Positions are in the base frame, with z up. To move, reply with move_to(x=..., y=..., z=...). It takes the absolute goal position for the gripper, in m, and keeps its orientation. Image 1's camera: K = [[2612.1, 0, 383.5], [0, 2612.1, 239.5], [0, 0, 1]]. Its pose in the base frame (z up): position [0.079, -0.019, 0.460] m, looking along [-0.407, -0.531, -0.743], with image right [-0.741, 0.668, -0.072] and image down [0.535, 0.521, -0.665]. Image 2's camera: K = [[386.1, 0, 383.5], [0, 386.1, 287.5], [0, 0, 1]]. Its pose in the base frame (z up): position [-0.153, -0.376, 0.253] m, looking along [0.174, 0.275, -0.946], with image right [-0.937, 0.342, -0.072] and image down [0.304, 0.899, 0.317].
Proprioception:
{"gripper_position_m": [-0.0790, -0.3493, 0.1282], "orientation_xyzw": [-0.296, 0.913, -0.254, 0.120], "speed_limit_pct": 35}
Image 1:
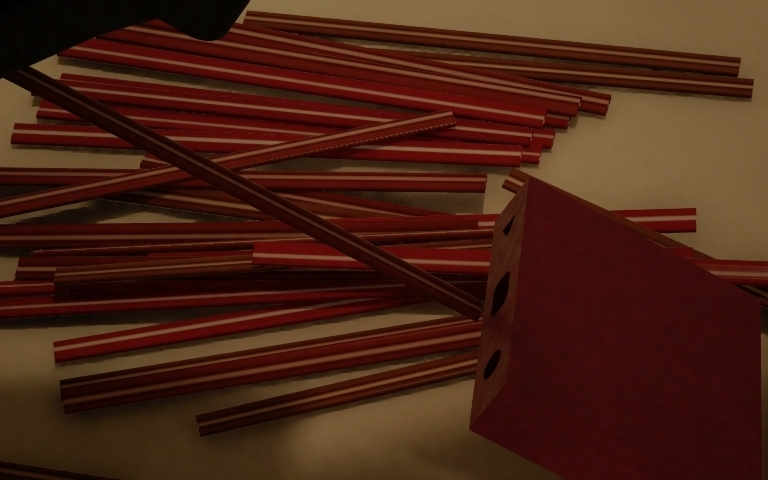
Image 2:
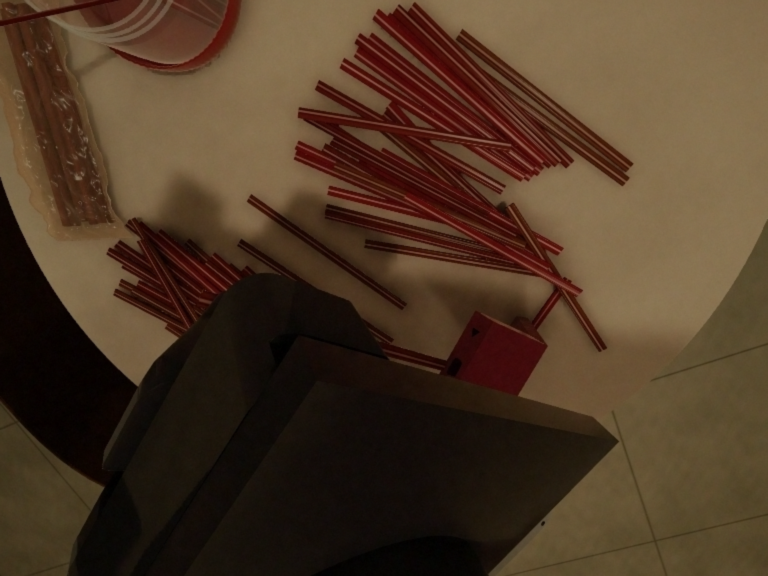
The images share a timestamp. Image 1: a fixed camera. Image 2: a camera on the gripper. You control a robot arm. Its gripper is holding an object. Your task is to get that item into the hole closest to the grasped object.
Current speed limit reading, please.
35%
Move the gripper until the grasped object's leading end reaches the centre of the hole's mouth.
move_to(x=-0.0837, y=-0.3480, z=0.1307)
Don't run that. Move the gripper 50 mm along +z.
move_to(x=-0.0790, y=-0.3493, z=0.1782)
